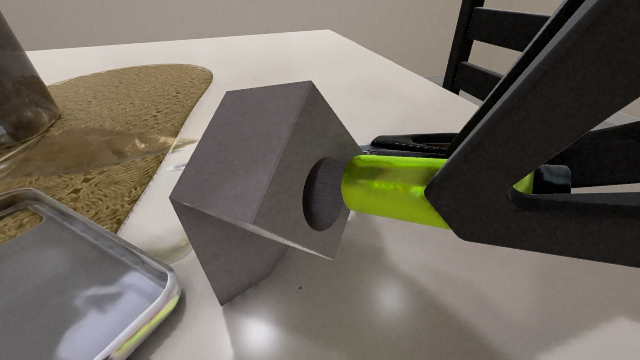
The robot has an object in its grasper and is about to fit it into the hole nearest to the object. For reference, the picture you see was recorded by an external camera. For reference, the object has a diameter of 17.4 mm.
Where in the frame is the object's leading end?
(354, 182)

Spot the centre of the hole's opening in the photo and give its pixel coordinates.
(326, 194)

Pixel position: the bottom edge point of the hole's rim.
(320, 231)

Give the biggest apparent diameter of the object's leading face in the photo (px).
55 px

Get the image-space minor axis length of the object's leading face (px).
27 px

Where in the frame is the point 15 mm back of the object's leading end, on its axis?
(401, 188)

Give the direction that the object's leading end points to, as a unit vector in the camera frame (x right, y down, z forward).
[-0.80, -0.10, 0.59]

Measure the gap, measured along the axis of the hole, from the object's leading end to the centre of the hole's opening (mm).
3.2 mm

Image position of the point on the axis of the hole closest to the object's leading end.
(335, 195)

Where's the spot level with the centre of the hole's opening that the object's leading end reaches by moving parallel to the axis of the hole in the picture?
(345, 181)

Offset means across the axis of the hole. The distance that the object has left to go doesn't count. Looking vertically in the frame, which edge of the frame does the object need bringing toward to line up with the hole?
The bottom edge

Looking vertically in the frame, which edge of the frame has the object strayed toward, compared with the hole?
The top edge

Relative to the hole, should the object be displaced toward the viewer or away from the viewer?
Toward the viewer

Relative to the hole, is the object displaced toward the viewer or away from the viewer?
Away from the viewer

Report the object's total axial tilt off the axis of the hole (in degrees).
1°
